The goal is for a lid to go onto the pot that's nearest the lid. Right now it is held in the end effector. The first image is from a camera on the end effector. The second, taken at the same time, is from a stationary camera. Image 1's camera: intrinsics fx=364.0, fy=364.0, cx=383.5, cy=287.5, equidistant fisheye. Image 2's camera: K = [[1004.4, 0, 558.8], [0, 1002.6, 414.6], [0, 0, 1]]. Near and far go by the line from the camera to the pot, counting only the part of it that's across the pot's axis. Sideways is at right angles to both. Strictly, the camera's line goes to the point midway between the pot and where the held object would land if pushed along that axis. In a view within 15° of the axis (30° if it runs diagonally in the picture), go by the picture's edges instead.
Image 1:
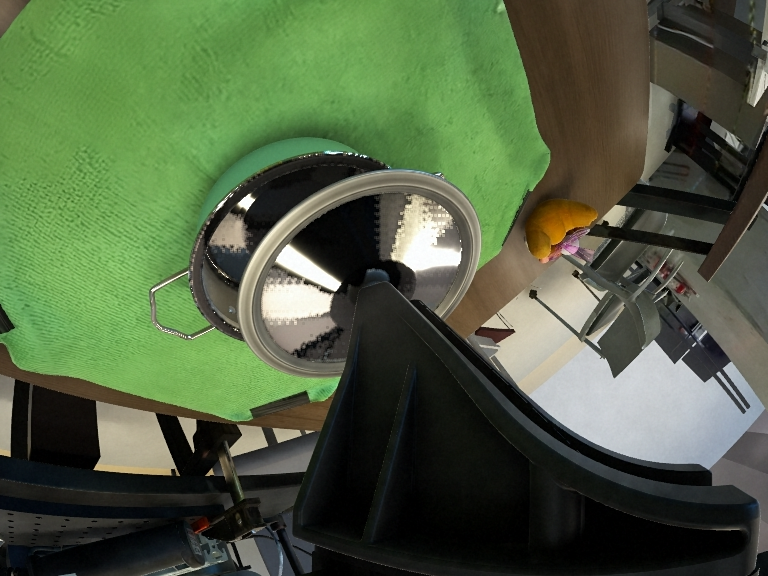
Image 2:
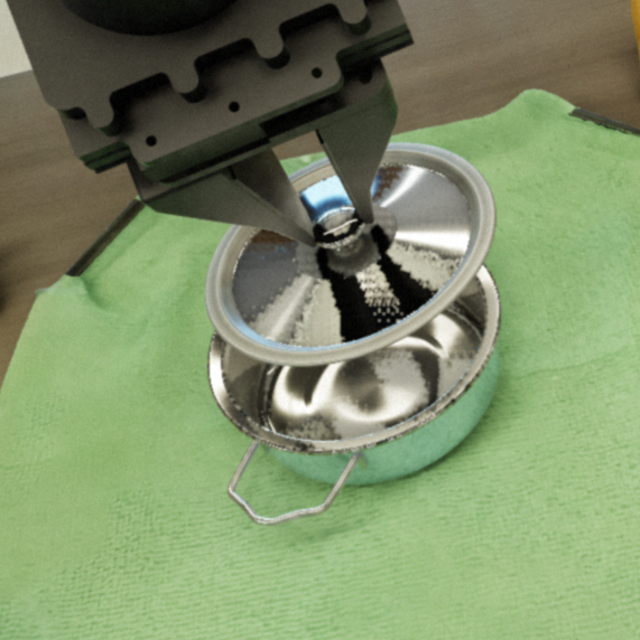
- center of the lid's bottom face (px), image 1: (369, 290)
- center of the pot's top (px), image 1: (313, 267)
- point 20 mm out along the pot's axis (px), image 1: (332, 302)
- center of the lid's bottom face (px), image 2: (351, 250)
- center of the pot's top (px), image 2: (353, 328)
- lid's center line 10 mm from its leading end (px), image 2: (338, 228)
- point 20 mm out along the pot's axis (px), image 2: (334, 286)
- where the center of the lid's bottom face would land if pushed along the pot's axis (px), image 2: (370, 296)
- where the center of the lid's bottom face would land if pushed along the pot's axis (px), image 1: (346, 253)
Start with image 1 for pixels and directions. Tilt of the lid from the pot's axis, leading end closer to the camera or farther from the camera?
farther
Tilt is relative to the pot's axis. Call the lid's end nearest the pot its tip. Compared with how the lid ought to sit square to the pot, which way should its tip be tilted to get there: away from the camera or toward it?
Toward it
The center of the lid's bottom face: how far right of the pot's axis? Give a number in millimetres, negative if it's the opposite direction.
14
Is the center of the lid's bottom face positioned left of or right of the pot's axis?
right
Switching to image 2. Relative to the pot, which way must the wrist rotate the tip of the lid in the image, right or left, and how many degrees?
Left, 5 degrees
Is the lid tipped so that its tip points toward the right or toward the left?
Its tip points toward the right.
